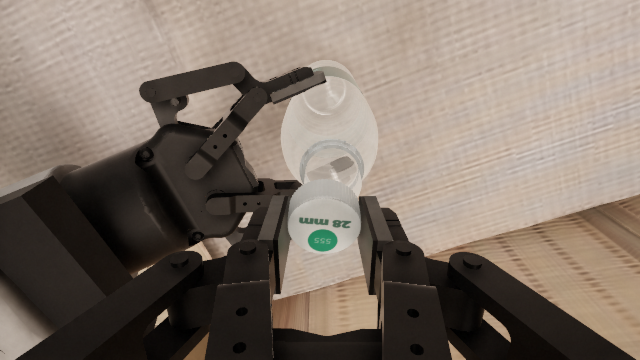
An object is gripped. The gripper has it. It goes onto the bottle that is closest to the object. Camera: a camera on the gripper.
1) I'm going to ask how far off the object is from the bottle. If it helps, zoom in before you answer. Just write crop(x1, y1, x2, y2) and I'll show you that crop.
crop(250, 140, 380, 270)
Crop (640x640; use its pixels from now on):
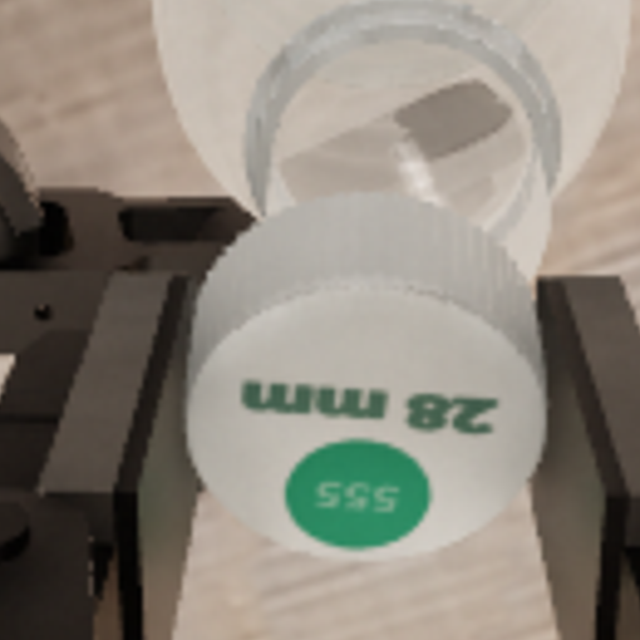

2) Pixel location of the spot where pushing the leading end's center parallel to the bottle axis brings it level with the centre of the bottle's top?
[364, 296]

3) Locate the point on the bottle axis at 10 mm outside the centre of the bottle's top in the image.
[412, 273]

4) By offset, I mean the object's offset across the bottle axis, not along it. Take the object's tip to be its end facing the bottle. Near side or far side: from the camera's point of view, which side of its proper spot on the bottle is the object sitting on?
Far side

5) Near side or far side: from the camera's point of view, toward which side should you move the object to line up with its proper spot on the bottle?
Near side

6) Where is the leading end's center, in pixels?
[364, 336]

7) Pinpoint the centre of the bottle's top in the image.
[408, 222]

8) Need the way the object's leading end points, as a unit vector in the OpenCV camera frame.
[0.00, -0.53, 0.85]

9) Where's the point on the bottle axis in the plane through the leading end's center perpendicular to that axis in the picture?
[411, 259]

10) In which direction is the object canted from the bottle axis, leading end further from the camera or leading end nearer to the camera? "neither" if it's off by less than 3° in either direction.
Nearer

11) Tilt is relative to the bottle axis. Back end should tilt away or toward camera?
toward

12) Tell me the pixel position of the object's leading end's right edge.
[538, 329]
